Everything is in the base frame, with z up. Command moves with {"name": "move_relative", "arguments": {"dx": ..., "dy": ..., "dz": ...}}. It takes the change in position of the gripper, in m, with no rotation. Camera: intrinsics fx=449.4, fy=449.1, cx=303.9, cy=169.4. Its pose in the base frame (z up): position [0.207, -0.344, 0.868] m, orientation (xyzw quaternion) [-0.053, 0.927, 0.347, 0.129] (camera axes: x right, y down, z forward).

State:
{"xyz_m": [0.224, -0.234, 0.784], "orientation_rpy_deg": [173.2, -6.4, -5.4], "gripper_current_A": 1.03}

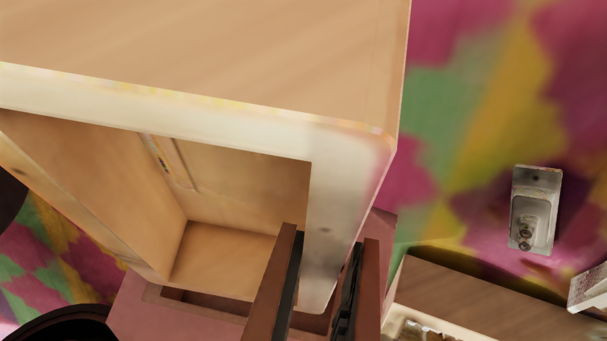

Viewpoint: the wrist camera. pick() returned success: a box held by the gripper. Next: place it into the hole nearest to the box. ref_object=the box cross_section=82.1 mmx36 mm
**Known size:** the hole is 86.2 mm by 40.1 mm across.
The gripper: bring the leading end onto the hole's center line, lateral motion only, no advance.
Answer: {"name": "move_relative", "arguments": {"dx": -0.002, "dy": 0.001, "dz": 0.003}}

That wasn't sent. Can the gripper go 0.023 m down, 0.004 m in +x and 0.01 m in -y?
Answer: {"name": "move_relative", "arguments": {"dx": 0.004, "dy": -0.010, "dz": -0.023}}
